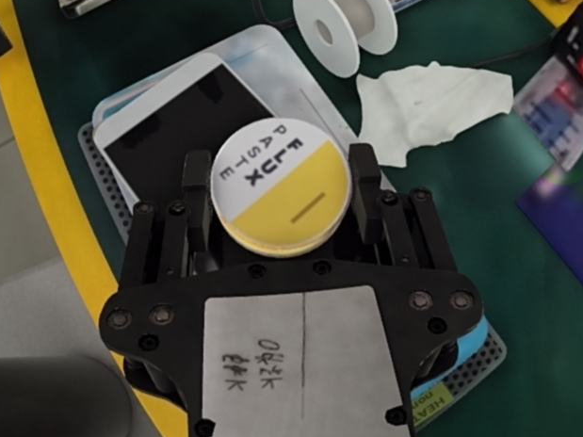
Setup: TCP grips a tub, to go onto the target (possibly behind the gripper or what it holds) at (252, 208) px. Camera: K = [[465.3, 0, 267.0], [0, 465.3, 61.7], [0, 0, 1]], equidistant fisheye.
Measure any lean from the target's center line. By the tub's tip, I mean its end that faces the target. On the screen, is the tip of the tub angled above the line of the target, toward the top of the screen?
No

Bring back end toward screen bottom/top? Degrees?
Toward screen bottom, 2°

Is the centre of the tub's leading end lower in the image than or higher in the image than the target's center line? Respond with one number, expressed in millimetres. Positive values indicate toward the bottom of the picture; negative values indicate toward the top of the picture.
-4.5

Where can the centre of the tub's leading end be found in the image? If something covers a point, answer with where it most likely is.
(280, 194)

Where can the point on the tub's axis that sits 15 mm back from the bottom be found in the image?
(281, 180)

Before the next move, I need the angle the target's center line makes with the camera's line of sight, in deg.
14°

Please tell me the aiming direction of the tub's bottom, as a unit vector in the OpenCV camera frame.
[0.01, 0.56, 0.83]

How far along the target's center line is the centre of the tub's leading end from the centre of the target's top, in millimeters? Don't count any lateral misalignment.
Can't tell exactly from nearly end-on: roughly 0 to 13 mm. A side view would settle it.

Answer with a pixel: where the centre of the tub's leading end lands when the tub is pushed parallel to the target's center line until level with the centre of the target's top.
(280, 196)

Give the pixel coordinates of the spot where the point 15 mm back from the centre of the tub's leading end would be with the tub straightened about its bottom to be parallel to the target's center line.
(282, 182)

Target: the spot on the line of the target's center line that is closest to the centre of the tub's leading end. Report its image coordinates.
(252, 205)
